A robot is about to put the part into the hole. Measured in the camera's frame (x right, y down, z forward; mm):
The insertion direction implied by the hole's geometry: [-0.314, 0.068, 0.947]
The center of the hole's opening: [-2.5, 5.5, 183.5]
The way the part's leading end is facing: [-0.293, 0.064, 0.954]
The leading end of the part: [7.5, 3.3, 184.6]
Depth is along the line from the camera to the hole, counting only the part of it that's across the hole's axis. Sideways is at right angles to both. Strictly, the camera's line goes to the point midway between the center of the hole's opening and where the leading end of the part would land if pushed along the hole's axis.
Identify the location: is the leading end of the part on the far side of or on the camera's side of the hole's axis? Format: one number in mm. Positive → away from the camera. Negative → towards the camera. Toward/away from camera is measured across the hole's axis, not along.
10.0

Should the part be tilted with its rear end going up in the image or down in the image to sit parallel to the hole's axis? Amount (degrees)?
0 deg

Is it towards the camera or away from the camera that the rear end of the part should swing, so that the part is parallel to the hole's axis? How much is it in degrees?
away, 1 deg

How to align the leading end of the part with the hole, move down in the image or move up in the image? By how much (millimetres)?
down, 0.8 mm
